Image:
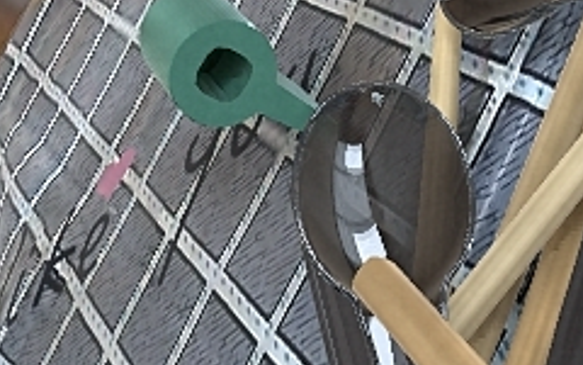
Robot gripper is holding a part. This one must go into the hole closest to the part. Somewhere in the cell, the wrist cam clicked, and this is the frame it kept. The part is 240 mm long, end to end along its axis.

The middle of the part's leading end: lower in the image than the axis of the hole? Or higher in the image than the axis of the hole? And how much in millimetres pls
higher, 1.9 mm
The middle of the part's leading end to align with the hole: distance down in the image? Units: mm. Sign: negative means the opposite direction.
1.9
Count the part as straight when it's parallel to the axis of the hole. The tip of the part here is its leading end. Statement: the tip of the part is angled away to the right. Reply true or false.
false
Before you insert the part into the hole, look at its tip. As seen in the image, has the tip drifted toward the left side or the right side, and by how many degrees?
The left side, 3 degrees
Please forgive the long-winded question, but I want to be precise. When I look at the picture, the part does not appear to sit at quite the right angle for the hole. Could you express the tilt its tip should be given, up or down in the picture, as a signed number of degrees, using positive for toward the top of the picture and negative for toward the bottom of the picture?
-4°
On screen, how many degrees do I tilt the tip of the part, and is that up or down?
4°, down
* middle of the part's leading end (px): (372, 275)
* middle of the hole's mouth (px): (224, 74)
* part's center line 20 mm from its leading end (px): (425, 335)
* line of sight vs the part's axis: 37°
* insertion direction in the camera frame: [-0.37, -0.28, 0.88]
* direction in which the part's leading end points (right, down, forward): [-0.43, -0.33, 0.84]
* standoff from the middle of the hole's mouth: 120.6 mm
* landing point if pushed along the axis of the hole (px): (201, 69)
